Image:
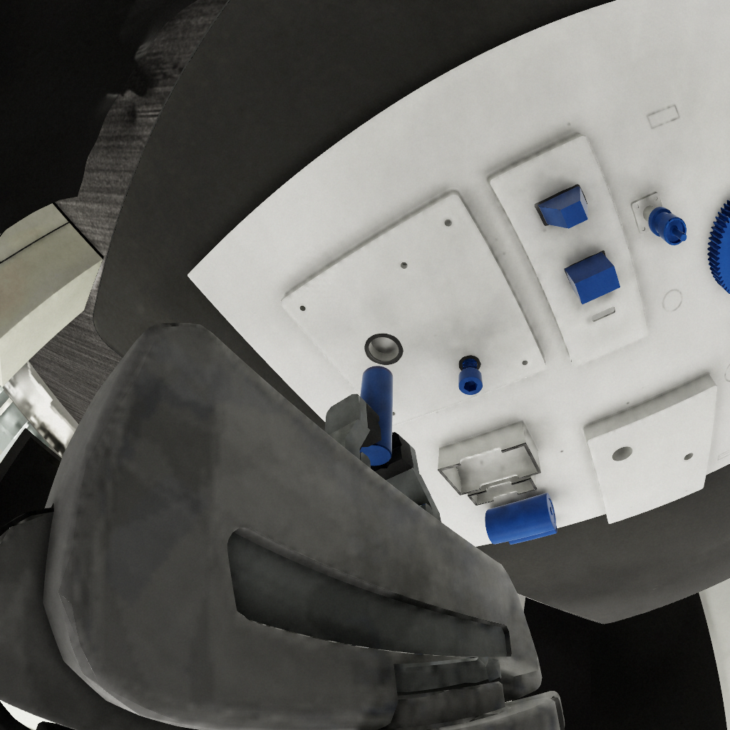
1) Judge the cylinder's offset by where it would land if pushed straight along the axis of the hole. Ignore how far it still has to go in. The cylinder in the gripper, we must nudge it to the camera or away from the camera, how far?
To the camera, 1.8 mm.

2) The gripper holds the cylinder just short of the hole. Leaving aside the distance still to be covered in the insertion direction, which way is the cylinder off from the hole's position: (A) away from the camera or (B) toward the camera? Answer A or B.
A

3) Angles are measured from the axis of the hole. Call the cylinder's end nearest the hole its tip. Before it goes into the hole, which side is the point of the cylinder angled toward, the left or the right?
It's angled toward the left.
